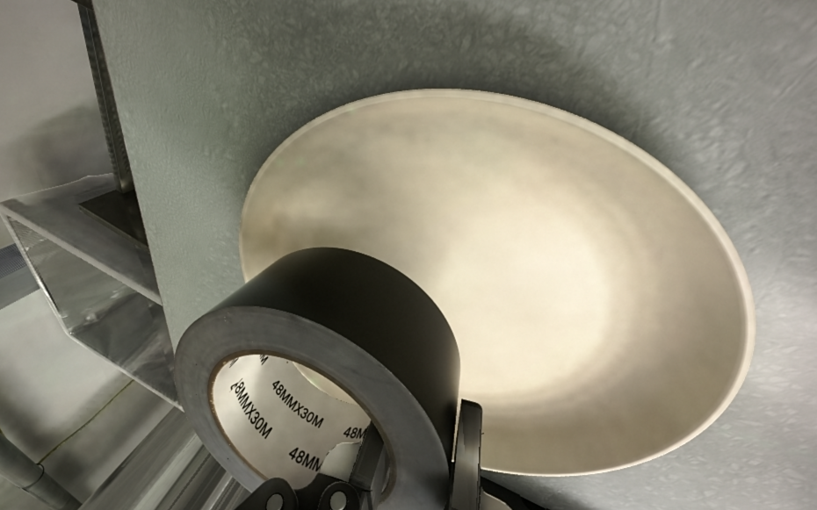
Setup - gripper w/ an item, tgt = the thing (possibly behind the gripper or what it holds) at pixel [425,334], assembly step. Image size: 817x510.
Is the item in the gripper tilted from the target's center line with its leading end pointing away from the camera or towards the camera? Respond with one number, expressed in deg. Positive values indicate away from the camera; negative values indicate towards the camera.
10
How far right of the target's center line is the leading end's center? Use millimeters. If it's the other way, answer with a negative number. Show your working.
Leading end at (344,348), target at (425,334)
Gap along the axis ≈ 26.6 mm
Pushed straight in, it lands at (364,313)
Its miss has a component of 63.8 px left
Scale that way ≈ 1.79 px/mm
Offset = 63.8 / 1.79 = 35.6 mm
So: -35.6
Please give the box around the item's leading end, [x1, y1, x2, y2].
[250, 246, 460, 433]
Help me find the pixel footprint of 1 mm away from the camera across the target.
1.2
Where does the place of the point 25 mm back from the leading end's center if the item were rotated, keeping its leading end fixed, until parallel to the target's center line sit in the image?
(321,390)
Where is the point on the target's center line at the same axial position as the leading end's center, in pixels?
(412,374)
